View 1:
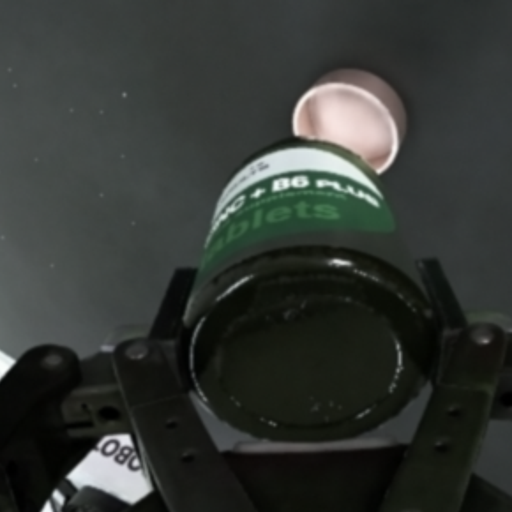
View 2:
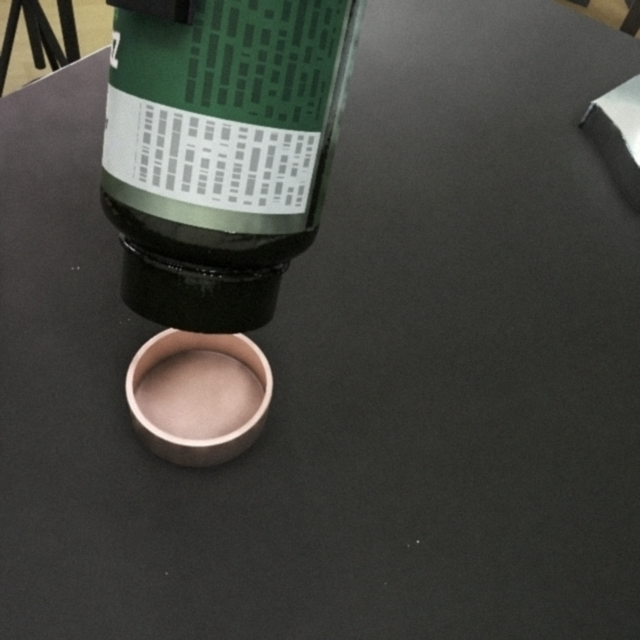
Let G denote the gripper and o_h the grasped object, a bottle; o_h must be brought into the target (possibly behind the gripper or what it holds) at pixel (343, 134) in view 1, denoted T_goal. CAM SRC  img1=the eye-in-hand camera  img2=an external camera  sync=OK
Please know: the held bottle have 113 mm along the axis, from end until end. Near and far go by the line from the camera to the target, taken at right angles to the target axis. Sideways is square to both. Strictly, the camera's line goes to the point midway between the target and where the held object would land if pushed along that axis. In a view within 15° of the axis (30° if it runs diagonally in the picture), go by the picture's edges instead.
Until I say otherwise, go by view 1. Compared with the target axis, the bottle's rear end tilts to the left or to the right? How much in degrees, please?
14° right
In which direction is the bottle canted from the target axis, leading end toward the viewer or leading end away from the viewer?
away
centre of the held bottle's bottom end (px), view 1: (302, 189)
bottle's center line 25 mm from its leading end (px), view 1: (304, 215)
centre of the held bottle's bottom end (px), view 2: (199, 300)
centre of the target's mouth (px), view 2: (200, 380)
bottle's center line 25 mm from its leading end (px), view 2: (210, 224)
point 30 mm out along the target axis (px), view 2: (200, 332)
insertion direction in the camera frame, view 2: [-0.14, 0.61, 0.78]
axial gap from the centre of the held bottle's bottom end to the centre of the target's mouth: 47.3 mm
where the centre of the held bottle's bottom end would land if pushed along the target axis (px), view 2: (199, 381)
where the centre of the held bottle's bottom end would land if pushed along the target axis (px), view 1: (342, 133)
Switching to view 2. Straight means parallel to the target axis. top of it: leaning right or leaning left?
right
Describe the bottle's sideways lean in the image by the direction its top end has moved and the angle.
Right, 8°
